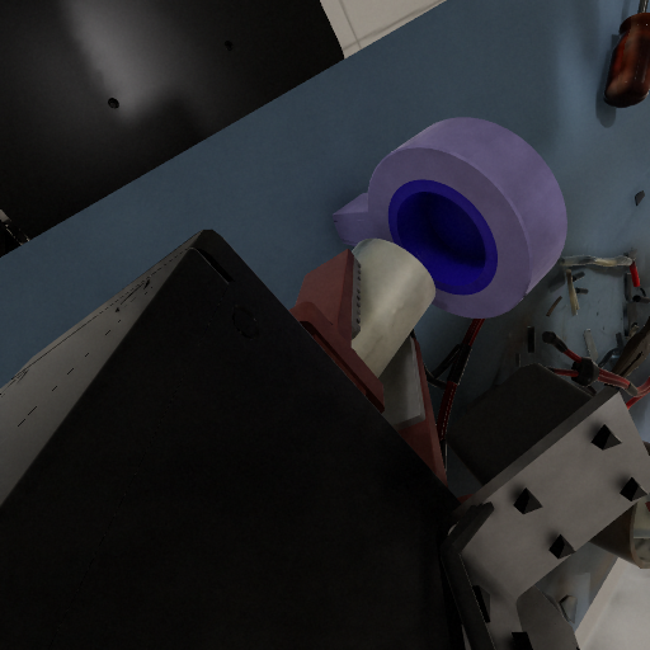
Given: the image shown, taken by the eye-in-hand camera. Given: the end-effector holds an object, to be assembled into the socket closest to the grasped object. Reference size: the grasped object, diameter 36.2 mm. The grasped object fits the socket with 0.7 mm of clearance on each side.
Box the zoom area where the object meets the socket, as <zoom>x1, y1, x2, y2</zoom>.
<zoom>270, 120, 520, 370</zoom>
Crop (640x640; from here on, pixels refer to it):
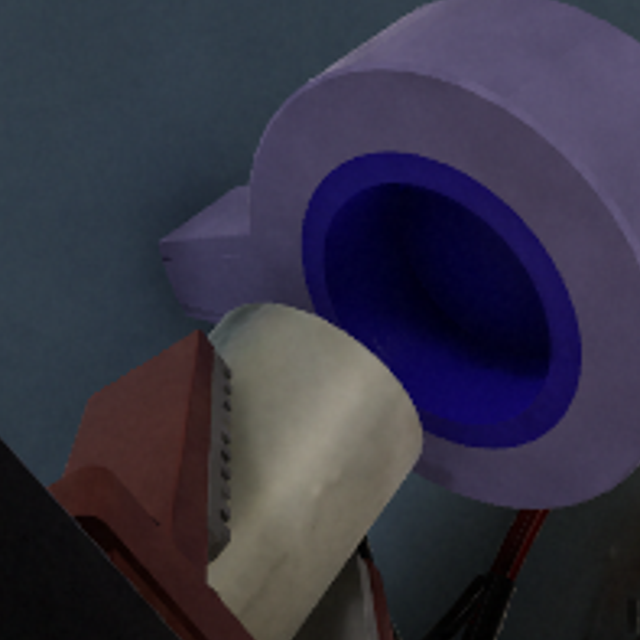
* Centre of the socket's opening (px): (428, 310)
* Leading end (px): (317, 391)
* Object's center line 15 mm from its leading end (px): (262, 463)
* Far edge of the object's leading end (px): (274, 426)
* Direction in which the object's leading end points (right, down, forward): [0.59, -0.74, 0.32]
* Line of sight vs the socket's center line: 51 degrees
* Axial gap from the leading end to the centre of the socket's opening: 9.1 mm
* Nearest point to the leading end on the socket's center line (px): (386, 346)
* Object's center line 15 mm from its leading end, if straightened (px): (250, 448)
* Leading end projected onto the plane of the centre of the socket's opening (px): (356, 358)
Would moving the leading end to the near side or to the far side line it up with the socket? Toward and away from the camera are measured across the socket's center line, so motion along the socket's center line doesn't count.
Near side
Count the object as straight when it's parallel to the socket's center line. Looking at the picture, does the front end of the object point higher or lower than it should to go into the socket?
higher
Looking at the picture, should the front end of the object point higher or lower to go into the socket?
lower
